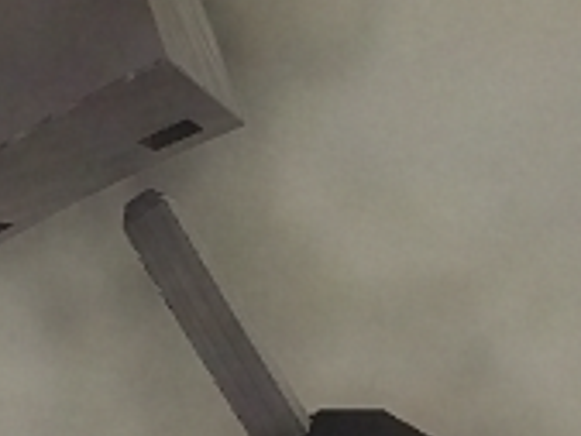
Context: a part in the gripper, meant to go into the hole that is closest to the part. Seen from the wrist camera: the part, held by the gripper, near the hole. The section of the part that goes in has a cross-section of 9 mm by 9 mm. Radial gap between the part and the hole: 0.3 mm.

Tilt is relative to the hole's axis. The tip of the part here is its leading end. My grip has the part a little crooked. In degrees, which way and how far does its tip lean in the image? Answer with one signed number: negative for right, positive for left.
11°
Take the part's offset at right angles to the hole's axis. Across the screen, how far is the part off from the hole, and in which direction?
8.3 mm to the left
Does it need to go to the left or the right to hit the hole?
right
